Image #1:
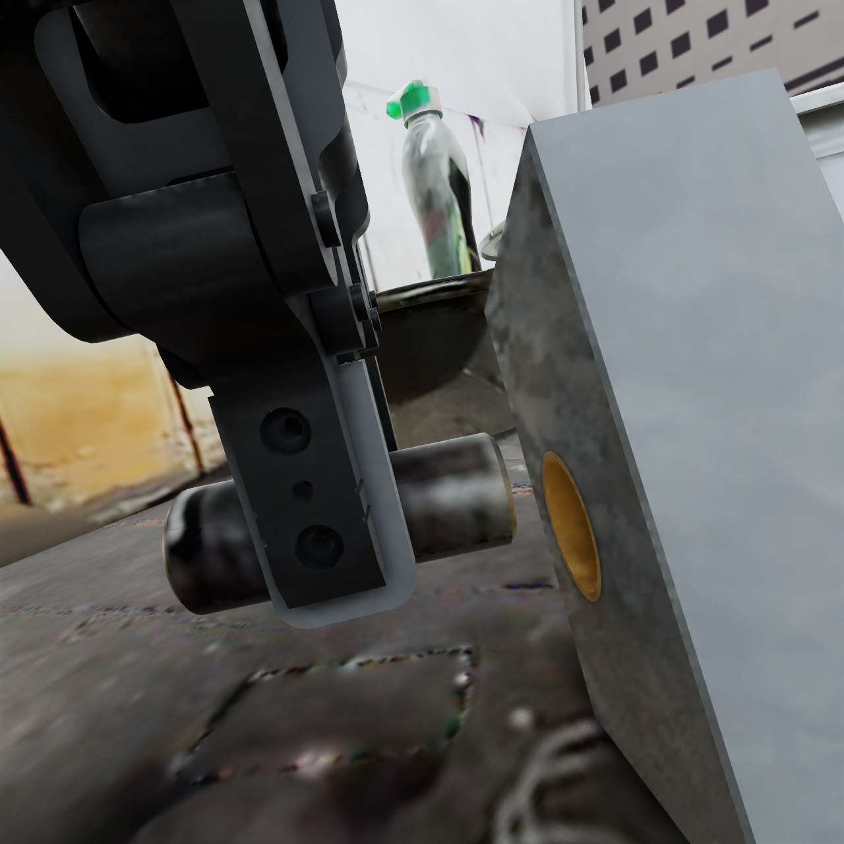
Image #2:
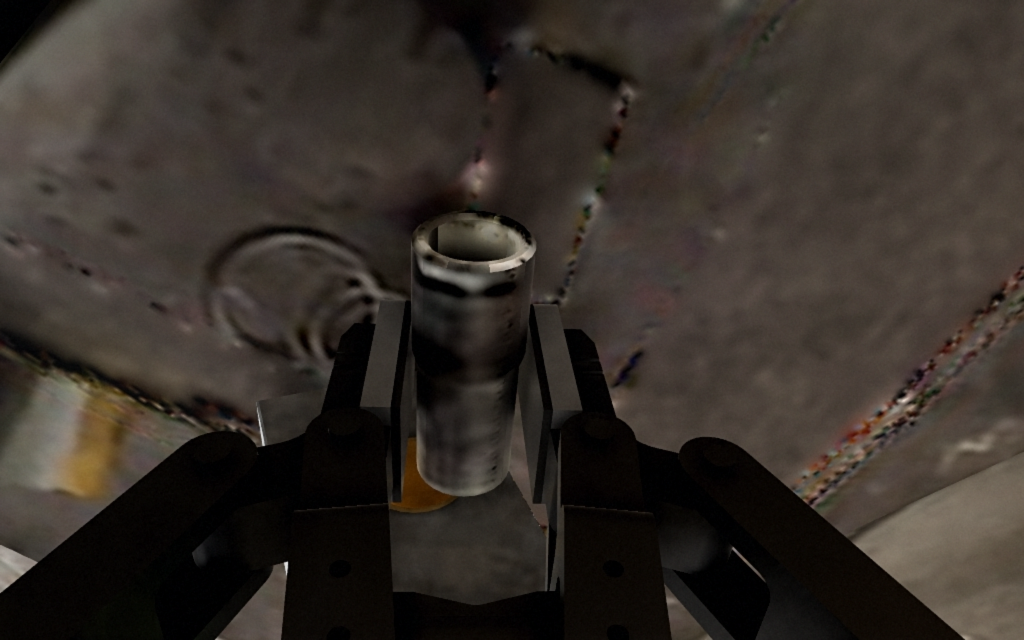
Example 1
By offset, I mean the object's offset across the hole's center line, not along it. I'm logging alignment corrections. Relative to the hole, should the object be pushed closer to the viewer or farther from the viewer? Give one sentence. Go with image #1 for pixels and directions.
It should be pushed closer to the viewer.
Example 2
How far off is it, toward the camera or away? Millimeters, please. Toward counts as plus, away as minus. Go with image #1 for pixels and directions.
-8 mm
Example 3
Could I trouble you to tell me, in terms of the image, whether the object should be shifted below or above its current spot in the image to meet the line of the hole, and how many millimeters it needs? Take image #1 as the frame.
Below, 9 mm
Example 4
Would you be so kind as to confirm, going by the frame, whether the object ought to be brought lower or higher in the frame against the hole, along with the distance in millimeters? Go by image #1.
Lower, 9 mm
